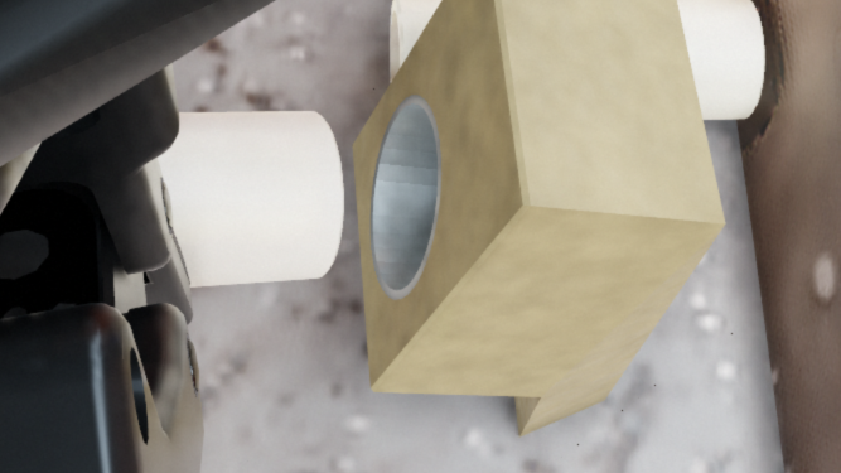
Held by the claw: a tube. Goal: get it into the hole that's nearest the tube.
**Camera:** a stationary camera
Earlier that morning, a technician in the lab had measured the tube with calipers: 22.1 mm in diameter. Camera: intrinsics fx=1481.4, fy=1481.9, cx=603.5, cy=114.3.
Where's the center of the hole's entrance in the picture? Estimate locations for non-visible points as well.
(403, 196)
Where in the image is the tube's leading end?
(316, 194)
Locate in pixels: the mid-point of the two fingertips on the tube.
(86, 222)
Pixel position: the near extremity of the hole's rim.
(436, 199)
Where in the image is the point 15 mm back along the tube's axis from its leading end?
(203, 199)
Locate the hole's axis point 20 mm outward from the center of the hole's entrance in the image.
(258, 183)
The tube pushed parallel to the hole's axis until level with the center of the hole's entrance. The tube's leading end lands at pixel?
(404, 202)
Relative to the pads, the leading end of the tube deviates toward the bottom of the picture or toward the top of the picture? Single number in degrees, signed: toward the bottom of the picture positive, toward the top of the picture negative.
0
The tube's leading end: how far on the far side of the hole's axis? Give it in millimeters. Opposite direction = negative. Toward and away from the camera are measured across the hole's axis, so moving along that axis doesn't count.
0
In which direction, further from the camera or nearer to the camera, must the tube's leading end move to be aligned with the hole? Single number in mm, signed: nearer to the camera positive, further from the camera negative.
0
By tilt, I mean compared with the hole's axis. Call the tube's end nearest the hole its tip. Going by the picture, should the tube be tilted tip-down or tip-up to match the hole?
tip-down
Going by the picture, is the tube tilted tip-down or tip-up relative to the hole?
tip-up
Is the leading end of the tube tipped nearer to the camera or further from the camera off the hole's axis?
Further
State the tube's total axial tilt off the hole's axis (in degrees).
8 degrees
